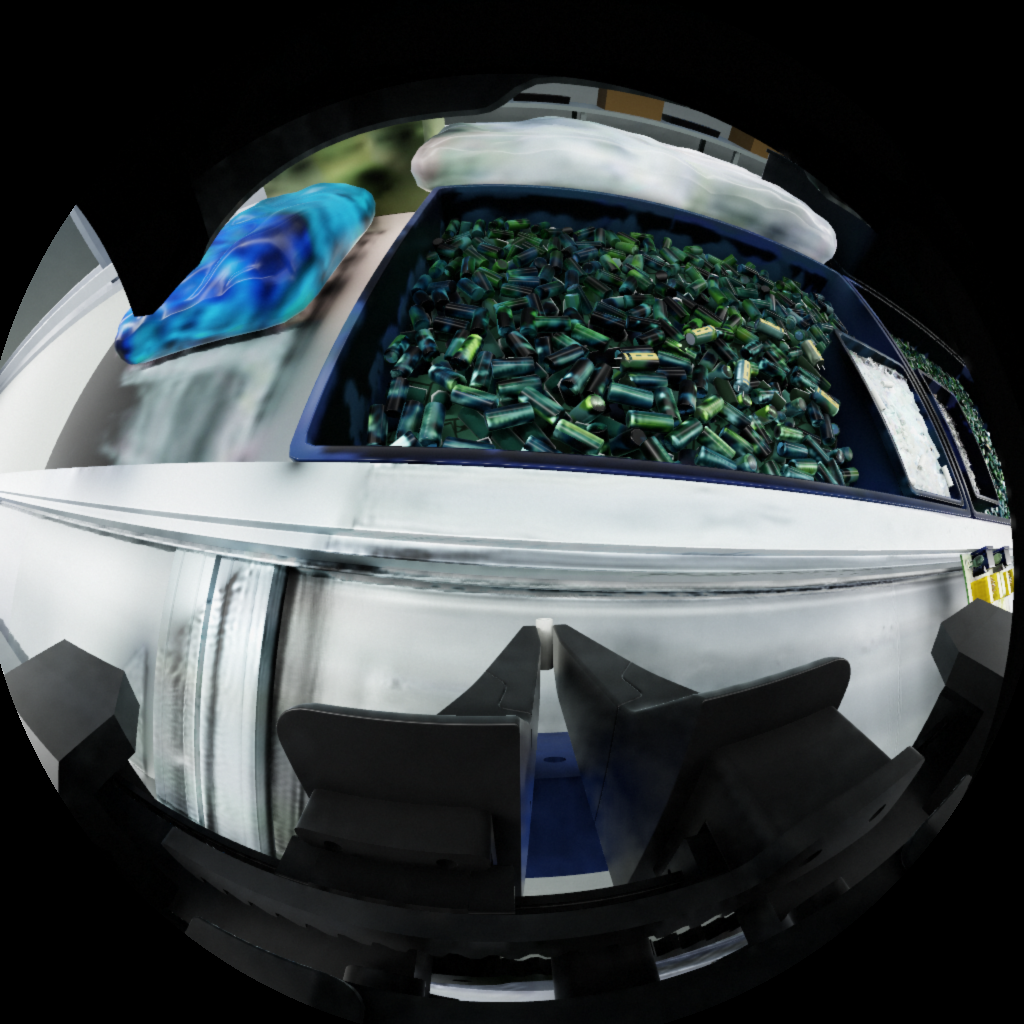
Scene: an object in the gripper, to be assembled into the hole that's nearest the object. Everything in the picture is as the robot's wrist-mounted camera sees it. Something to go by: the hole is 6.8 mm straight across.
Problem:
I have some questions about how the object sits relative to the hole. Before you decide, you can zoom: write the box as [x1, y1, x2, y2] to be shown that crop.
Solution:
[420, 580, 620, 780]
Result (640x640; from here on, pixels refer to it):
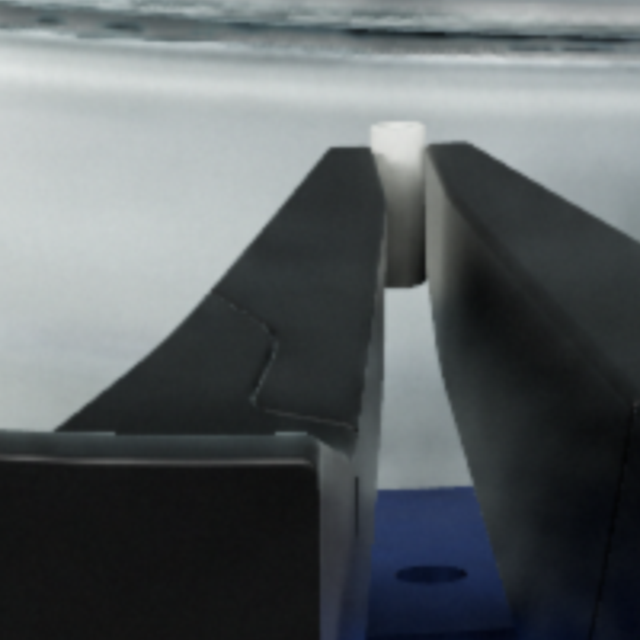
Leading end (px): (400, 281)
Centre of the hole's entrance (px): (430, 574)
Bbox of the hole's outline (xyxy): [393, 565, 467, 584]
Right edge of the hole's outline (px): (467, 573)
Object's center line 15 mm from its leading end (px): (397, 125)
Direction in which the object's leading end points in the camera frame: [0.03, 0.99, -0.13]
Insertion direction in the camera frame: [0.00, 0.92, -0.39]
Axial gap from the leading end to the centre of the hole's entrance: 28.8 mm
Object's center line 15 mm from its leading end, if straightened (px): (397, 124)
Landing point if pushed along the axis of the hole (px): (400, 576)
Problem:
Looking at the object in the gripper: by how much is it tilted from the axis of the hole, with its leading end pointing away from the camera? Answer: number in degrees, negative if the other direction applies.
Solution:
16
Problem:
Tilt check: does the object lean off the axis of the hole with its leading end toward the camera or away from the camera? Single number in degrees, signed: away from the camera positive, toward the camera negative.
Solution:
16
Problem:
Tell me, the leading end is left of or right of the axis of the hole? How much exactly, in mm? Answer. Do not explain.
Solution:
Left, 2.7 mm
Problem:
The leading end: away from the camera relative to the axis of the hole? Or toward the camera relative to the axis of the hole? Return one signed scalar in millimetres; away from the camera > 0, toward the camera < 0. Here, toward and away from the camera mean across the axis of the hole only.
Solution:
-0.5
